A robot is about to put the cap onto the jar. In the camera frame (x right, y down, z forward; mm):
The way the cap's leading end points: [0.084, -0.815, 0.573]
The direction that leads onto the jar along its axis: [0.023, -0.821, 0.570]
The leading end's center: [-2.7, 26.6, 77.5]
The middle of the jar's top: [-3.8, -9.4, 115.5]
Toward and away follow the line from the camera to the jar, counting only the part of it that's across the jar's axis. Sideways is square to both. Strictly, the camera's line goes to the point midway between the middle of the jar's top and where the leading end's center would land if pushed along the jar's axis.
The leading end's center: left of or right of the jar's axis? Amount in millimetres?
Right, 2 mm

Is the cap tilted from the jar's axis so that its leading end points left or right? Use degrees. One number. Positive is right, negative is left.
4

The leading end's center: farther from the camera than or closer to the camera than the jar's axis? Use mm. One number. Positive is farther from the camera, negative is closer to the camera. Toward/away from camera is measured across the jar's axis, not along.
-11
